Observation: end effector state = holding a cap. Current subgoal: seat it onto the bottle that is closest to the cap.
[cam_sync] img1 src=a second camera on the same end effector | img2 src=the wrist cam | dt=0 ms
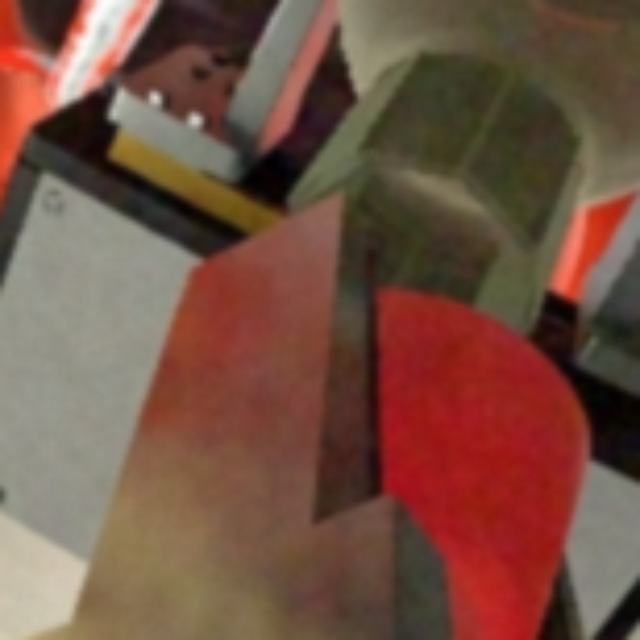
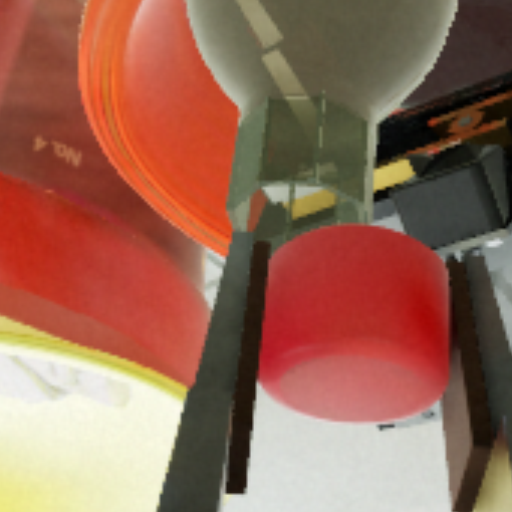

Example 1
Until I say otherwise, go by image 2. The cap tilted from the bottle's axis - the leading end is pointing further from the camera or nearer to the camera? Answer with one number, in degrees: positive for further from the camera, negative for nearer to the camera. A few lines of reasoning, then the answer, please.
Leading end at [357, 270]
20 mm back along its center line: [352, 374]
If it were straight, that would be at [352, 373]
The difference has a component of 0.9 px further from the camera
At about 2.95 px/mm, that's 0.9 / 2.95 = 0.3 mm
Its back end leans asin(0.3 / 20) = 1° that way, so its leading end points nearer to the camera
=> -1

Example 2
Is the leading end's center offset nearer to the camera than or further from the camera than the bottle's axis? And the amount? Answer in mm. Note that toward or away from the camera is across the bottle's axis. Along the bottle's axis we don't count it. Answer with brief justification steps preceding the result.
Image 2: leading end at [357, 270], bottle at [298, 223]
Image 1: leading end at [428, 407], bottle at [409, 266]
Let g be the gap along the axis, d the offset away from image 2's camera, and s the offset to the right in image 2
s ≈ 10.8 mm
In image 2 it looks 7.1 mm out along the axis: 0.81 g + 0.59 d - 0.02 s = 7.1
In image 1 it looks 7.5 mm across the axis (right is positive): -0.59 d + 0.81 s = 7.5
Solving: g = 7.5 mm, d = 2.1 mm
=> further, 2.1 mm
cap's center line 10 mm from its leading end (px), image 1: [394, 484]
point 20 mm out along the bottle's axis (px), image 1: [336, 412]
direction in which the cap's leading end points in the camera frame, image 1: [0.32, -0.51, 0.80]
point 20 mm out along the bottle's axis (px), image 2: [289, 322]
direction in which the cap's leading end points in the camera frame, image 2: [0.11, -0.83, 0.55]
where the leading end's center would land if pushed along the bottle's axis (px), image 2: [359, 234]
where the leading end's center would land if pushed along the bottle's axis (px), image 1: [450, 354]

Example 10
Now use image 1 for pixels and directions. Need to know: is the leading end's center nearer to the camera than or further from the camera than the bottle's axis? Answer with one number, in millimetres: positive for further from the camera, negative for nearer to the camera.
8.3

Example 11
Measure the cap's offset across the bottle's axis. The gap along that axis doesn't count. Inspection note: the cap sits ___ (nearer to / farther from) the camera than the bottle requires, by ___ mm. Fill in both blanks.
Farther from, 8.3 mm
